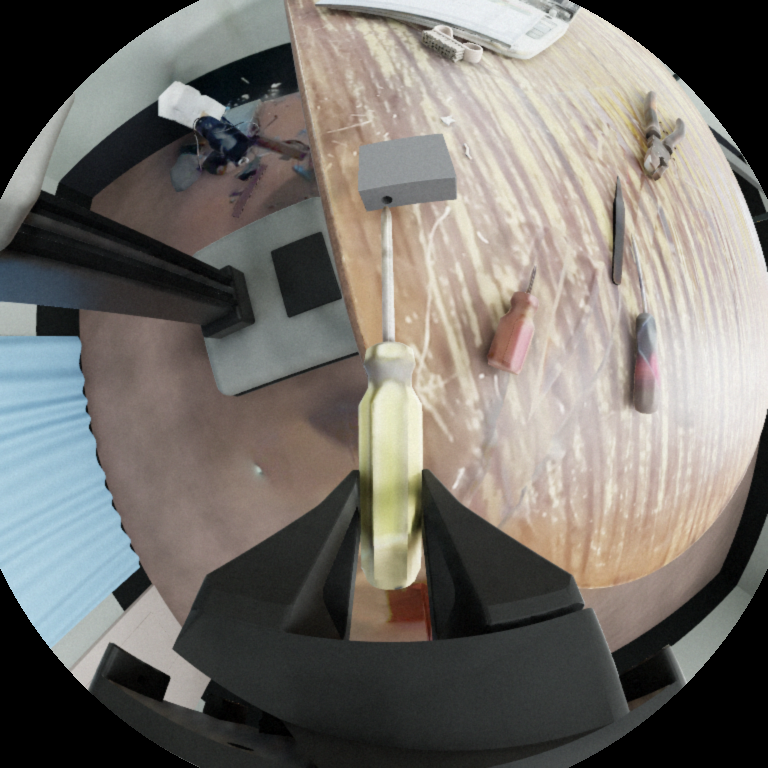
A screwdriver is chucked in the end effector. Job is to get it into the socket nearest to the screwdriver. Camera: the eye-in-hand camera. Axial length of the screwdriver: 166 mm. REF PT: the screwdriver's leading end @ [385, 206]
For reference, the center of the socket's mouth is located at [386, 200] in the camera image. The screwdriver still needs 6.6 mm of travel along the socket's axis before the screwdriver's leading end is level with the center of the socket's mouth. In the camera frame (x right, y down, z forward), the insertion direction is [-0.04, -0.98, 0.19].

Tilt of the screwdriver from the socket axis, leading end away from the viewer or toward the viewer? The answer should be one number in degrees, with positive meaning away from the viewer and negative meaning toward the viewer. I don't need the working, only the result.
-4.0
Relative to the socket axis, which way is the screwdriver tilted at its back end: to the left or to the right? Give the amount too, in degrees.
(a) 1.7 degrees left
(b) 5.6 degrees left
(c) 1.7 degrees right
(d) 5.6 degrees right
a
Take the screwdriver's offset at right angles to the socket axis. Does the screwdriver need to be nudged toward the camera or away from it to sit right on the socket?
Away from it
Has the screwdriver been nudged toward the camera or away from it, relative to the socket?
Toward it
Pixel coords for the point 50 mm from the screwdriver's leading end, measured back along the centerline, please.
[387, 299]
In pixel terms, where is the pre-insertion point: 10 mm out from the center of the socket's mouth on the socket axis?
[387, 213]
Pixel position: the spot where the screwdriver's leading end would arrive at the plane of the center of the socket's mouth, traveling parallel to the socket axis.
[385, 197]
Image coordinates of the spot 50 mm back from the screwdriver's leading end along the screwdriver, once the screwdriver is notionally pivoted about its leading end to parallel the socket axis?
[390, 295]
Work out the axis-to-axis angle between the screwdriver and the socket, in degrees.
4.4 degrees
